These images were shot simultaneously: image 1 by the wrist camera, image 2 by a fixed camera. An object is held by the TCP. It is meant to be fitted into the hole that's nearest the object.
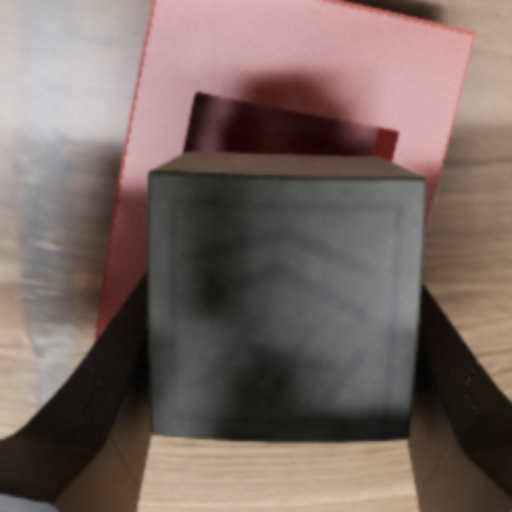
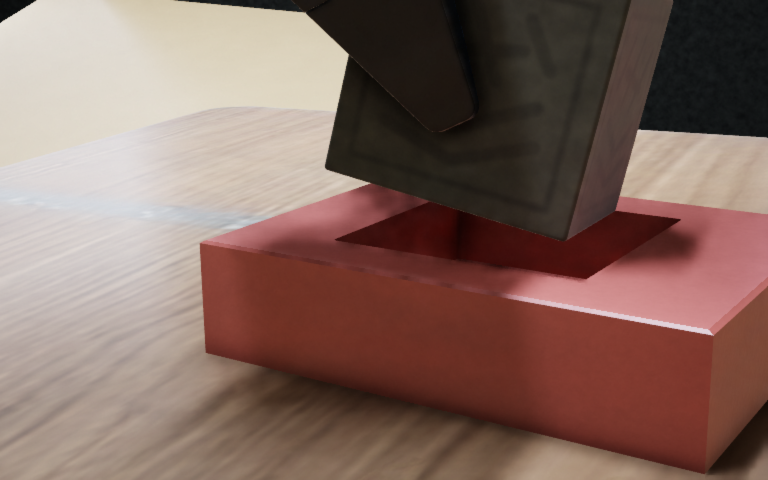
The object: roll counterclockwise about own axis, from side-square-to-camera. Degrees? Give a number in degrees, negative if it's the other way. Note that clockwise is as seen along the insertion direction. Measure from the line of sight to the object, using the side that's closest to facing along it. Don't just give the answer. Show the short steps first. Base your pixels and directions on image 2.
Across its leading end, its midline runs from [368, 159] to [592, 226]
Square to the camera, that would run from [360, 163] to [595, 221]
So it's rolled about 16° clockwise
Final answer: -16
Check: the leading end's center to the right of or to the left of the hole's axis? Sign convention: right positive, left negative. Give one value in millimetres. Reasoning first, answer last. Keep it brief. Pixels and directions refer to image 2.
Leading end at [476, 192], hole at [511, 229]
Gap along the axis ≈ 8.4 mm
Pushed straight in, it lands at [476, 227]
Its miss has a component of 35.3 px left
Scale that way ≈ 4.34 px/mm
Offset = 35.3 / 4.34 = 8.1 mm
Final answer: -8.1
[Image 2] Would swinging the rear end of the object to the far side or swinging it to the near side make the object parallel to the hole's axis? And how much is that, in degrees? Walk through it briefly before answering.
If it were straight, the object would be seen about 77° from end-on
It's seen about 80° from end-on
Its rear end leans 80 - 77 = 3° to the far side, so its leading end points to the near side
Final answer: Near side, 3°
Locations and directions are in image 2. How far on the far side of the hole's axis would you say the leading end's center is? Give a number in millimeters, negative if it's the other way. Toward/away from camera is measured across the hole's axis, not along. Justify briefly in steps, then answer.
Image 2: leading end at [476, 192], hole at [511, 229]
Image 1: leading end at [281, 256], hole at [275, 216]
Let g be the gap along the axis, d the offset away from image 2's camera, and s the offset to the right in image 2
s ≈ -8.1 mm
In image 2 it looks 8.5 mm out along the axis: 0.97 g + 0.26 d = 8.5
In image 1 it looks -1.6 mm across the axis (right is positive): -1.0 d - 0.01 s = -1.6
Solving: g = 8.3 mm, d = 1.7 mm
Final answer: 1.7
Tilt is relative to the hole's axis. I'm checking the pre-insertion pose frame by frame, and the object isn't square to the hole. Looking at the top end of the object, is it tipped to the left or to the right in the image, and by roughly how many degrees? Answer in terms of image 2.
To the right, about 13°
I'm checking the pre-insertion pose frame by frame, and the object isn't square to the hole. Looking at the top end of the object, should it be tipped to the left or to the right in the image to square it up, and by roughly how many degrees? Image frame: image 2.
To the left, about 13°
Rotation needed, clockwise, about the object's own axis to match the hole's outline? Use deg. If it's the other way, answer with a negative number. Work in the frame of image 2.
10
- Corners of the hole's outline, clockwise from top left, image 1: [195, 91], [399, 131], [346, 320], [156, 293]
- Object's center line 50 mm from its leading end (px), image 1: [283, 316]
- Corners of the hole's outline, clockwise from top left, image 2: [332, 239], [458, 190], [682, 219], [583, 281]
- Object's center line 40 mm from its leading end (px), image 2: [519, 20]
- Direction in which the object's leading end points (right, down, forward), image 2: [-0.22, 0.95, 0.24]
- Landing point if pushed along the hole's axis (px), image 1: [277, 243]
